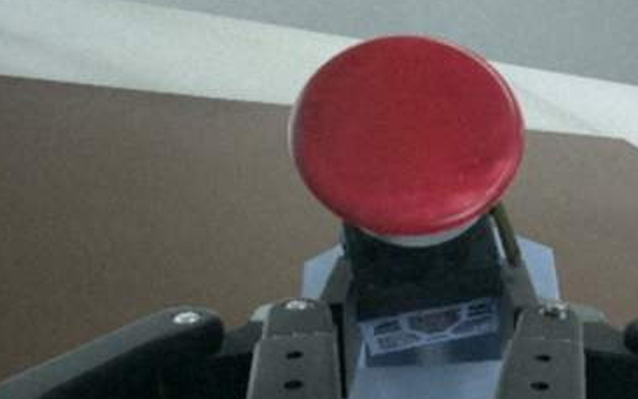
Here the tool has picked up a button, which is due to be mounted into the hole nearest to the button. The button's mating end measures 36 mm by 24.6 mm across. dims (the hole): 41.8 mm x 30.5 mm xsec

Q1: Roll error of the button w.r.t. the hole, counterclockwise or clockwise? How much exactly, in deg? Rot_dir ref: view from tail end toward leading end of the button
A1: counterclockwise, 9 deg

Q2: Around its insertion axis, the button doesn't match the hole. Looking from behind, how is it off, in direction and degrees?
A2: Counter-clockwise by 9°

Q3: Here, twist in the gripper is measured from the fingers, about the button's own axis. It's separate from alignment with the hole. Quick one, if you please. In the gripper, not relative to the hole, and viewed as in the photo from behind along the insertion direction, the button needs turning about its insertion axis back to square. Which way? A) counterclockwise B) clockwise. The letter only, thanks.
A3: B

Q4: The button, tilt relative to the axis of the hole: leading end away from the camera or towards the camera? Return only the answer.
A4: away

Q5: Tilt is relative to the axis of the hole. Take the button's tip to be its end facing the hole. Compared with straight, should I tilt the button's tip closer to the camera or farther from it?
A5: Closer to the camera.

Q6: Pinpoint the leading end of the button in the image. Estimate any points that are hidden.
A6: (427, 306)

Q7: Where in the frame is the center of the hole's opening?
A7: (429, 315)

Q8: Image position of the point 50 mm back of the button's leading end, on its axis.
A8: (412, 209)

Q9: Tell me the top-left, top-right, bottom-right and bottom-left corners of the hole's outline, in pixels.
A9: (356, 274), (501, 266), (510, 360), (351, 369)

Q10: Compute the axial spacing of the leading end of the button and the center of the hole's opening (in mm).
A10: 4.4 mm

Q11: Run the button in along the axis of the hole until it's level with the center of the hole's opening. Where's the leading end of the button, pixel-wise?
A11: (429, 314)

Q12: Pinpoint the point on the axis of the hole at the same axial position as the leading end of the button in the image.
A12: (428, 306)
